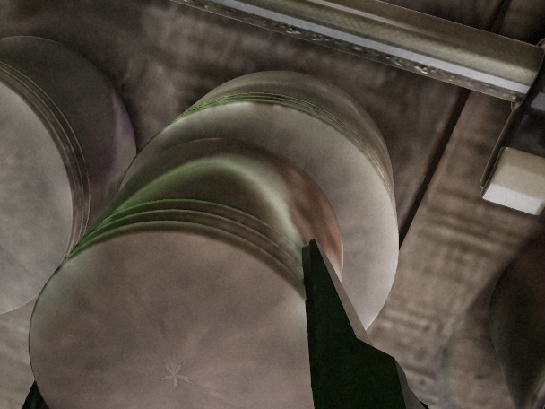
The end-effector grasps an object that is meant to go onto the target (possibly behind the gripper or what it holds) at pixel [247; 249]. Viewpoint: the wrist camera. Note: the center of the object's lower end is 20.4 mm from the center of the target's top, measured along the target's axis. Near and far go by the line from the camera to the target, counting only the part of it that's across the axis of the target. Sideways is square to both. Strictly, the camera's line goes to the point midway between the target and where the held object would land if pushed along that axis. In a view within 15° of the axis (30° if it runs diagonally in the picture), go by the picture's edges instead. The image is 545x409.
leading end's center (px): [222, 252]
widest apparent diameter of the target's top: 292 px
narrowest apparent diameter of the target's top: 269 px
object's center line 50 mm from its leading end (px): [177, 368]
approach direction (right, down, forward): [0.24, -0.40, 0.89]
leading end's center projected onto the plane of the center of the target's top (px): [236, 225]

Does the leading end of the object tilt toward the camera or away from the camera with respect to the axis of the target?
toward

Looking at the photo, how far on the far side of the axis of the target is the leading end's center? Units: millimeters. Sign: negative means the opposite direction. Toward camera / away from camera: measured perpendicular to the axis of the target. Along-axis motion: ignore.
-5

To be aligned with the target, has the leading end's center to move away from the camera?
yes

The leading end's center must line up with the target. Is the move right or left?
right

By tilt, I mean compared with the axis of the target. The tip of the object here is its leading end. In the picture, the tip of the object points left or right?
left
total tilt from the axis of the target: 4.7°
